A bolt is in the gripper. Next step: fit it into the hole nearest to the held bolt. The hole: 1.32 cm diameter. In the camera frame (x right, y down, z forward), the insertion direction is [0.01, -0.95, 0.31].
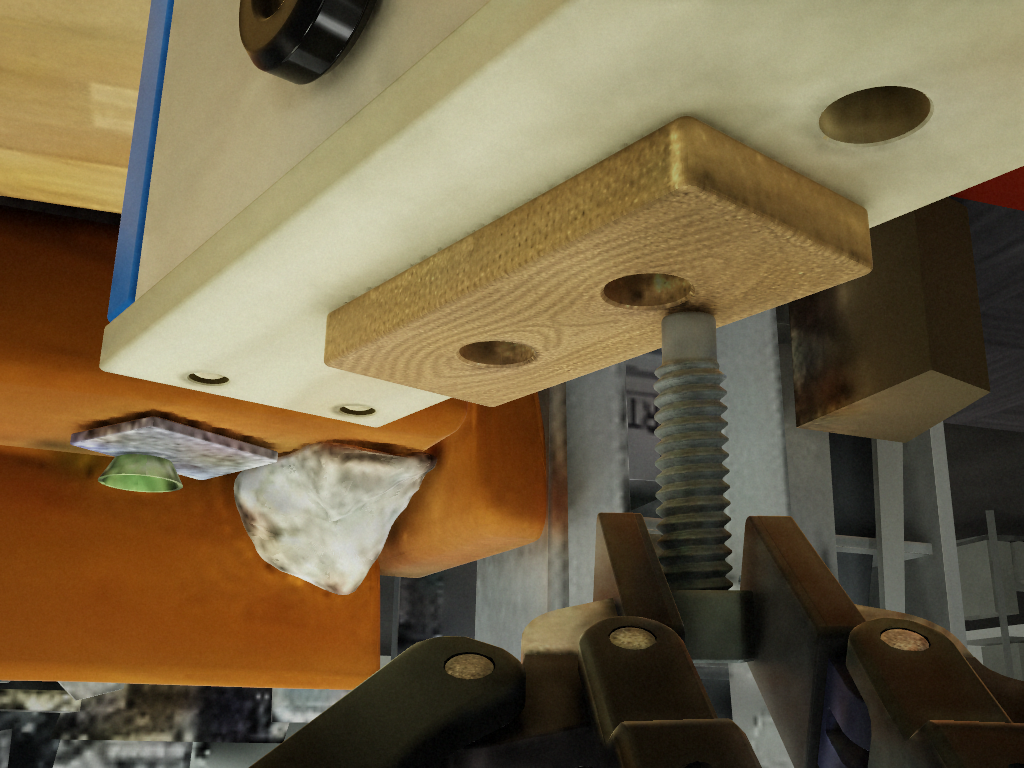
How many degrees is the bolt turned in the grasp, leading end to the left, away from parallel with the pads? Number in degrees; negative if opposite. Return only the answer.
0.1
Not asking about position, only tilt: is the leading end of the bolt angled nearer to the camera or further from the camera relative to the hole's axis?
nearer
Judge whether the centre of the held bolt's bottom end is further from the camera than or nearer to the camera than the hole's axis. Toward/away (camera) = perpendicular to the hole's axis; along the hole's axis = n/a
further
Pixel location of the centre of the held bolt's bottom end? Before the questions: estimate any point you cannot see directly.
(688, 317)
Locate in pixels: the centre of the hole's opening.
(647, 292)
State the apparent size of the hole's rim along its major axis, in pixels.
88 px
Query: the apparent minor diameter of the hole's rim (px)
34 px
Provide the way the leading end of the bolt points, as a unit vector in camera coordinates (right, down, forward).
[0.01, -0.98, 0.19]
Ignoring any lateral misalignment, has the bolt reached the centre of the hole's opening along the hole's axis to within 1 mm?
yes
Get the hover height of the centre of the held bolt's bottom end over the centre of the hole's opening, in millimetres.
0.7 mm
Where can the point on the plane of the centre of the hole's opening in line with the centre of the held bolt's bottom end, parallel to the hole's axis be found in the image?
(688, 312)
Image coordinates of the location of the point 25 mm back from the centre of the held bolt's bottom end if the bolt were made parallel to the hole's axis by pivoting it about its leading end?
(694, 472)
